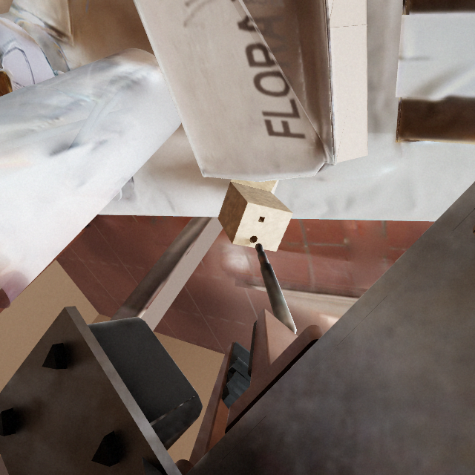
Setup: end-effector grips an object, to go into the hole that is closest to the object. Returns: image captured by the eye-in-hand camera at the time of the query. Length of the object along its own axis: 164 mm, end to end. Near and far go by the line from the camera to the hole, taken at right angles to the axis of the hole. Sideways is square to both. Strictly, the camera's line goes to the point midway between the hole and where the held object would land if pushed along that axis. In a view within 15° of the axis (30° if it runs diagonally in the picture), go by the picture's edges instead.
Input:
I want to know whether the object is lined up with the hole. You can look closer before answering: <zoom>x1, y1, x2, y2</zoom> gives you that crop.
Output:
<zoom>220, 180, 320, 280</zoom>
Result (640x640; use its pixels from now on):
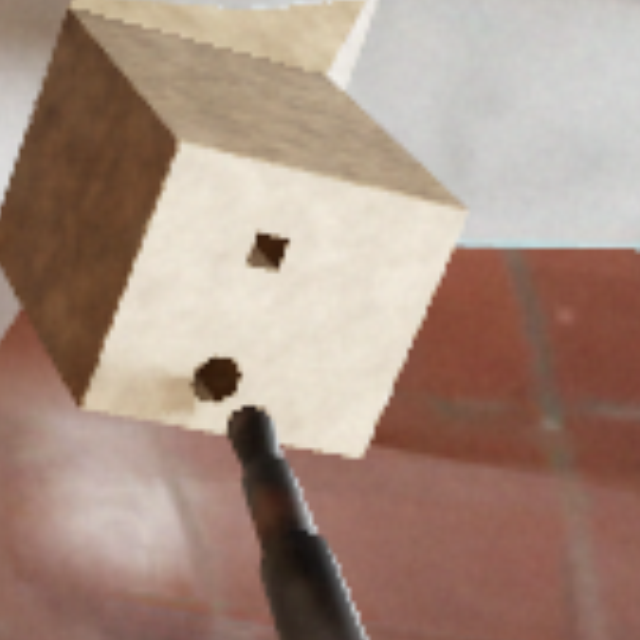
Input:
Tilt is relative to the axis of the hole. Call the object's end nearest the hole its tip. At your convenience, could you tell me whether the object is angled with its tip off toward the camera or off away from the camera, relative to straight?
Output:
Away
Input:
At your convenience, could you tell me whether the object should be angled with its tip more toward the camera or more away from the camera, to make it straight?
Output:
Toward
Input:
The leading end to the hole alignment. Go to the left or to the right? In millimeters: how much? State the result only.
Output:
0 mm
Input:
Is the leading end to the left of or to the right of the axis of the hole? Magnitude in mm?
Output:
0 mm
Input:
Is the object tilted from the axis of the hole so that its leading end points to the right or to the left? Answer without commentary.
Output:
Right
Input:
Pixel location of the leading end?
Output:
(249, 425)
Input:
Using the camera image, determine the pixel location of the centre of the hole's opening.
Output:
(216, 379)
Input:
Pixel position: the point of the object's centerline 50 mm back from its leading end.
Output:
(300, 575)
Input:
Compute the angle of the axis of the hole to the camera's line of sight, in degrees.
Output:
35 deg
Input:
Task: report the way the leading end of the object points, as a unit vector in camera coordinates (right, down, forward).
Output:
[-0.05, -0.31, 0.95]
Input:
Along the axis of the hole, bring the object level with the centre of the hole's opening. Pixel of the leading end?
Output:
(223, 388)
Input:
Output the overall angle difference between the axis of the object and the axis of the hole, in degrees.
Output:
18 deg
